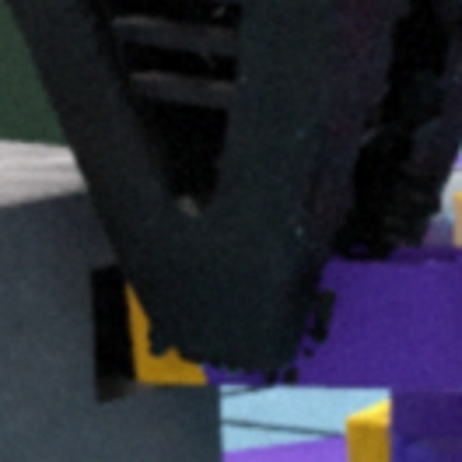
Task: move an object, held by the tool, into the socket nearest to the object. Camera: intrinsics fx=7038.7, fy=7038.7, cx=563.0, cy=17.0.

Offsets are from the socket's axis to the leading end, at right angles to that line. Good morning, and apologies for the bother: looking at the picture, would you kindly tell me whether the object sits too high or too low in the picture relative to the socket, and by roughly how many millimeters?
Too high, by 1.4 mm

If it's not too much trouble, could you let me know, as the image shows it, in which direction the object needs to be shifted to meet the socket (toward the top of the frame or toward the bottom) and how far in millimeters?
Toward the bottom of the frame, 1.4 mm

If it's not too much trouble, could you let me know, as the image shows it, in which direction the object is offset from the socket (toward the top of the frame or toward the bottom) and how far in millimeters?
Toward the top of the frame, 1.4 mm

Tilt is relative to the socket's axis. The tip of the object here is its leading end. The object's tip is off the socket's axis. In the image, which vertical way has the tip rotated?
Down

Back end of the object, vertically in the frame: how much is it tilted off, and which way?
4°, up

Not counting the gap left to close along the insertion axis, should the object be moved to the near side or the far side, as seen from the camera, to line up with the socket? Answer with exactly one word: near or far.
far

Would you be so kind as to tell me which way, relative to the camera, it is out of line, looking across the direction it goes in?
Toward the camera

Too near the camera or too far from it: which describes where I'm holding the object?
Too near the camera.
